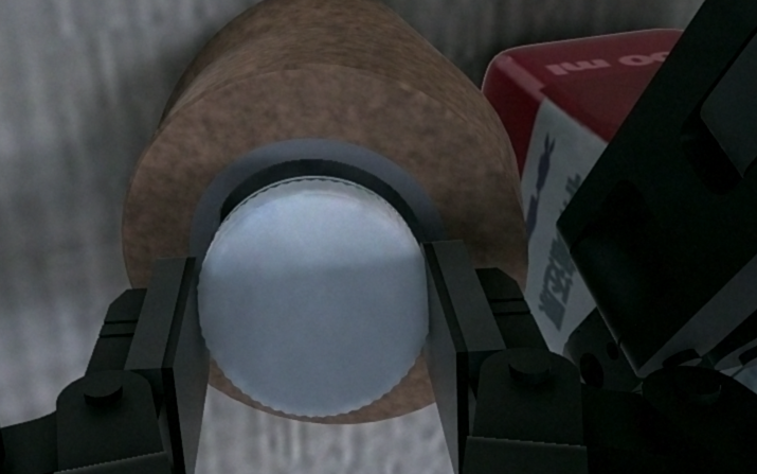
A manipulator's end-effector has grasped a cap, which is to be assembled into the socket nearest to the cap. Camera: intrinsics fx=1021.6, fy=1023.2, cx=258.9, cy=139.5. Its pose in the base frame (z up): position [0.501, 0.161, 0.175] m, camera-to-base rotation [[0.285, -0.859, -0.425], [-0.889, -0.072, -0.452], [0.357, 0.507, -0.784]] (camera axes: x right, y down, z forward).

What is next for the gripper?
Swing the cap's rear end 4° to the left and 18° further from the camera, pivoting on its leading end. Then slide it straight in.

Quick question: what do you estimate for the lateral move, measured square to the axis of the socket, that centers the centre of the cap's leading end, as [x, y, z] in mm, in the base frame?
[-0.2, 0.4, -0.3]

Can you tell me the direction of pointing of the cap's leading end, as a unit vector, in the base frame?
[-0.31, -0.48, -0.82]

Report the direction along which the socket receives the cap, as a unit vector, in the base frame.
[0.00, -0.53, -0.85]
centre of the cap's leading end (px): (314, 284)
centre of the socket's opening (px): (317, 259)
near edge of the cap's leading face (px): (338, 177)
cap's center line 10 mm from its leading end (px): (314, 300)
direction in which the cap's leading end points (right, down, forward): [0.05, -0.12, 0.99]
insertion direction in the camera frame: [0.17, -0.39, 0.90]
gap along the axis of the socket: 9.0 mm
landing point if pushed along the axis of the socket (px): (320, 259)
